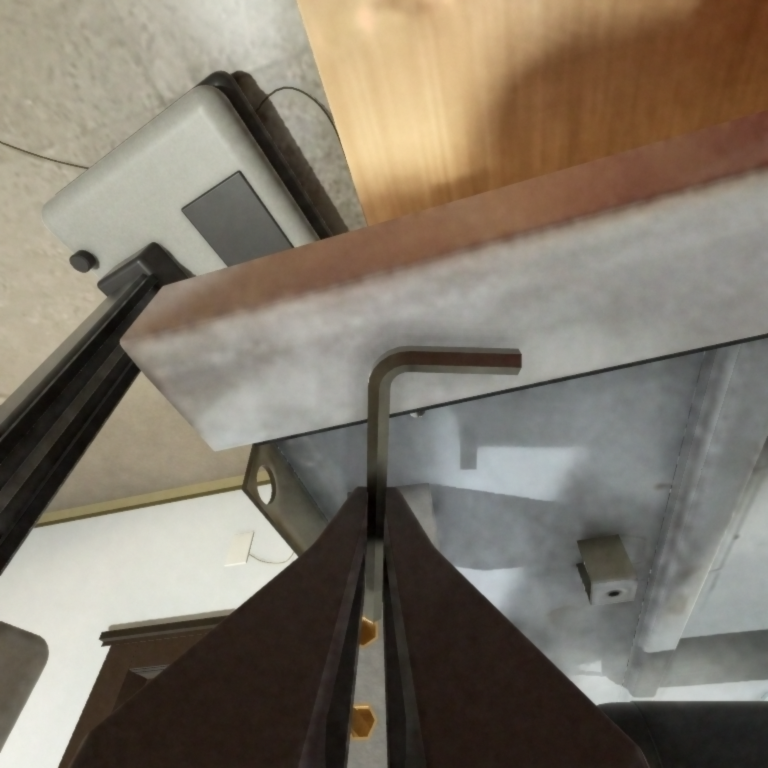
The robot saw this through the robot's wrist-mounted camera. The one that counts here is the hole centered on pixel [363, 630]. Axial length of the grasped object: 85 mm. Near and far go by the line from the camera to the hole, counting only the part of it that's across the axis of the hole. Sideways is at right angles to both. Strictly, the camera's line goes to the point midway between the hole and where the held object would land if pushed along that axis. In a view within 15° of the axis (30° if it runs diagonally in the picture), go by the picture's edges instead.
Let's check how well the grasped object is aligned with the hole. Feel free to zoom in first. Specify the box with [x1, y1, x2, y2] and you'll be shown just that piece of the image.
[260, 520, 460, 720]
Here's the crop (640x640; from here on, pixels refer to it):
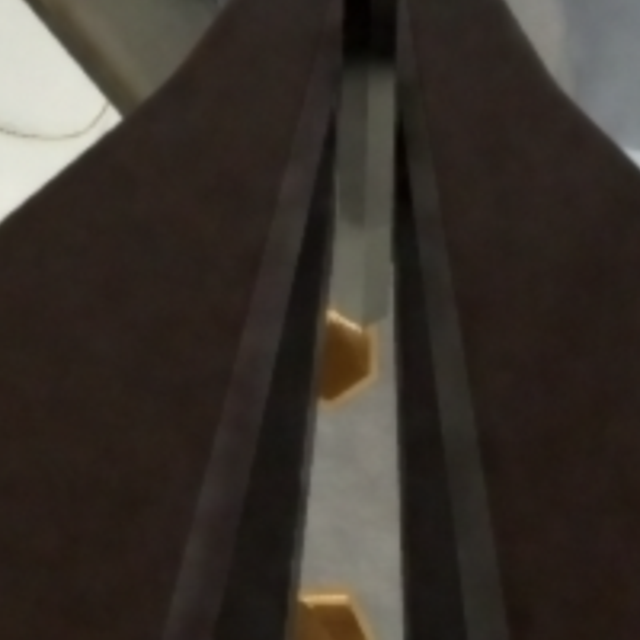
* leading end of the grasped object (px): x=363, y=301
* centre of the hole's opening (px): x=330, y=355
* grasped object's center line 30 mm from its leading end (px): x=374, y=67
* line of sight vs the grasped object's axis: 34 degrees
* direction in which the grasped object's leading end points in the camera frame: [-0.04, 0.88, 0.47]
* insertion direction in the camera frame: [0.17, 0.75, 0.63]
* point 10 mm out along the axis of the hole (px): x=309, y=314
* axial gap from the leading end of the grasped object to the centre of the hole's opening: 22 mm
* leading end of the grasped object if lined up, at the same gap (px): x=282, y=261
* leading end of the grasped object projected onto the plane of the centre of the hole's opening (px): x=404, y=393
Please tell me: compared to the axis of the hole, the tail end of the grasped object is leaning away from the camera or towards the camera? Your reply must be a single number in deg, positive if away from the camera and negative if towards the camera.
5
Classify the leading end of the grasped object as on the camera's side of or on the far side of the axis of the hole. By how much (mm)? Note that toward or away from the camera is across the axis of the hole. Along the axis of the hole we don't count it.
camera's side, 7 mm
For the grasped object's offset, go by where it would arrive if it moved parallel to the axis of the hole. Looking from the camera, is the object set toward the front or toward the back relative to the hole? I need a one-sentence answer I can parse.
It is set toward the front.
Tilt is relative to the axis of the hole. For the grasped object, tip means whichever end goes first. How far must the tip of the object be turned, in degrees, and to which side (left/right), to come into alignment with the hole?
16 degrees, right
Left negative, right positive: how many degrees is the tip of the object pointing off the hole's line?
-16°
